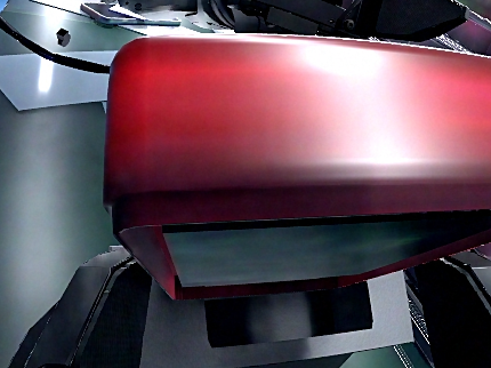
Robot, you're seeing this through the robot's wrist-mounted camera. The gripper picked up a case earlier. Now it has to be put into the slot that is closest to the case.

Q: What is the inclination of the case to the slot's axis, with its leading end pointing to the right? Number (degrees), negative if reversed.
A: 3
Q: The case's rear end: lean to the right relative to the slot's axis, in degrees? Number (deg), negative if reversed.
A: -3
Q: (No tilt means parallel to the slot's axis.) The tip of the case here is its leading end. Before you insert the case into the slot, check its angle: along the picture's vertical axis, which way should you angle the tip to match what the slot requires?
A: Down
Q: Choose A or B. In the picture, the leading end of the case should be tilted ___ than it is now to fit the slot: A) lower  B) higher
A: A
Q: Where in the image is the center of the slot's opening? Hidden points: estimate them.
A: (292, 309)
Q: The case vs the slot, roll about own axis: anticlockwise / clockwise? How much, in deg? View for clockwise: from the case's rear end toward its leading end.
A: clockwise, 1°
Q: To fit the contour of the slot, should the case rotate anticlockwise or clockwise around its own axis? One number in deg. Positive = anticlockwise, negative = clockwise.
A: 1
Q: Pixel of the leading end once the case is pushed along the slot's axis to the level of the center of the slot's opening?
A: (253, 268)
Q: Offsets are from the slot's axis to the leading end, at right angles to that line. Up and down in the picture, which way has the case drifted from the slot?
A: Up
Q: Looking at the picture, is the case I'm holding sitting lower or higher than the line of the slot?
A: higher
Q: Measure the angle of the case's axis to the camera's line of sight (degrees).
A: 11°
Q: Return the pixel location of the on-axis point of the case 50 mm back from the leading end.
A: (284, 239)
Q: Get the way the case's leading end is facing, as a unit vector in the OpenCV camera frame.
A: [-0.15, 0.22, 0.96]
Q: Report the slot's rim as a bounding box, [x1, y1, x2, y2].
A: [203, 272, 374, 348]
